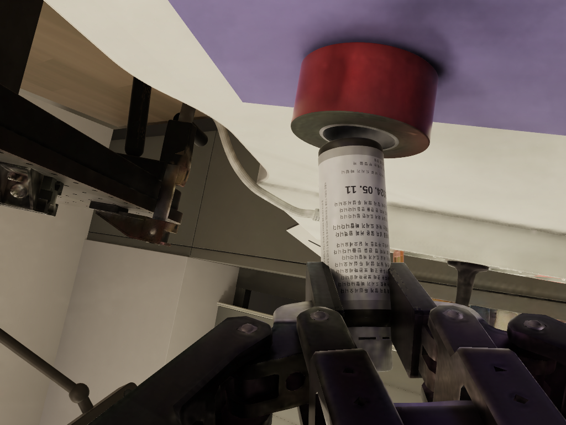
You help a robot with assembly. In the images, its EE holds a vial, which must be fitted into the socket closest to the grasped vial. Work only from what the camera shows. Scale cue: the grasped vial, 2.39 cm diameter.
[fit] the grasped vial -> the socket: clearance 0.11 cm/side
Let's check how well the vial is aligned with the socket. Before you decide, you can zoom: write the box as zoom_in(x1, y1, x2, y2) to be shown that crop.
zoom_in(150, 50, 480, 380)
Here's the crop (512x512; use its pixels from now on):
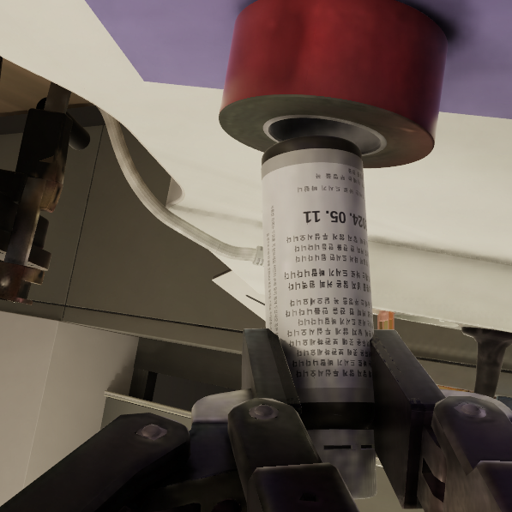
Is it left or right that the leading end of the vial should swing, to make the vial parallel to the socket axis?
Right
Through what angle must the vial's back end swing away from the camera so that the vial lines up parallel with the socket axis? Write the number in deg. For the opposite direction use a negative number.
5.3
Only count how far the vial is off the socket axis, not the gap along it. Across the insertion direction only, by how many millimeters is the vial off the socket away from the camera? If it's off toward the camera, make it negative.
-2.2 mm
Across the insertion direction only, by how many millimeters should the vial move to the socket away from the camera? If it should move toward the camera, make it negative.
+2.2 mm
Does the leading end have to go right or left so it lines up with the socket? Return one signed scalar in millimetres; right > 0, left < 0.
2.5
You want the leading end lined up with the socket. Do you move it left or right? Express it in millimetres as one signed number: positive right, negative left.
2.5
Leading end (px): (310, 152)
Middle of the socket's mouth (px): (323, 137)
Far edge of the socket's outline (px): (320, 153)
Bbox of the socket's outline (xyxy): [268, 117, 379, 154]
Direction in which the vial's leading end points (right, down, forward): [-0.01, -0.97, 0.24]
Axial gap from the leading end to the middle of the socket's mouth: 4.8 mm
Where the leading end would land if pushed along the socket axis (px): (313, 133)
